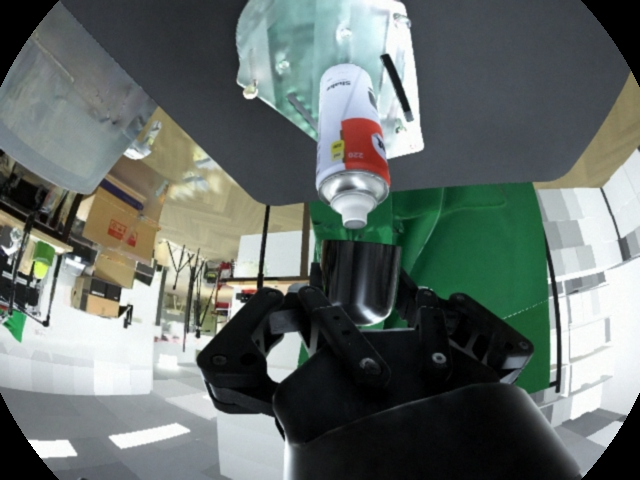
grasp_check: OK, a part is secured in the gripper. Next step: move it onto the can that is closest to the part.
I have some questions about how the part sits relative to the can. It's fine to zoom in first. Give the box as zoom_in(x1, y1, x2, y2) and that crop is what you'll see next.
zoom_in(290, 180, 440, 330)
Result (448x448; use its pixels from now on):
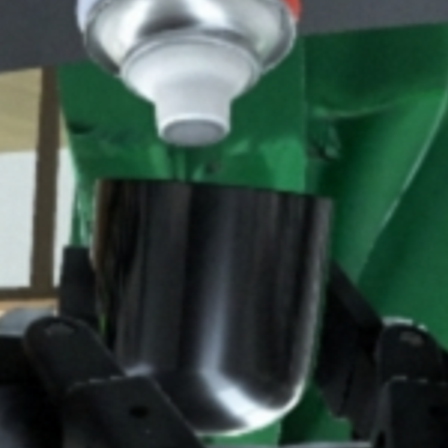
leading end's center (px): (215, 190)
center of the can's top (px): (193, 133)
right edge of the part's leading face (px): (334, 201)
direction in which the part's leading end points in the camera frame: [0.10, -0.99, 0.05]
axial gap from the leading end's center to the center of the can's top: 11 mm
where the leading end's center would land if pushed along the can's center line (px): (213, 145)
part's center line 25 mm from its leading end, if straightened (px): (219, 302)
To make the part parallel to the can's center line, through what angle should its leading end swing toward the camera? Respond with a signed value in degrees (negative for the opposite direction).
-17
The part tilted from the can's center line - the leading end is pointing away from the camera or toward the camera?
toward
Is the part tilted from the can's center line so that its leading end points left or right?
right
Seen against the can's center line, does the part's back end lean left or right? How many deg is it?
left, 7°
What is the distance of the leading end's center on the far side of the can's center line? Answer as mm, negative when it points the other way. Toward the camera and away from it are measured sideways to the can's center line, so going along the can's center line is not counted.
7
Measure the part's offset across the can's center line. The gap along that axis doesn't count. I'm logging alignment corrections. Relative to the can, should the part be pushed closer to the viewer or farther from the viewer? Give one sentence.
It should be pushed closer to the viewer.
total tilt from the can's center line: 19°
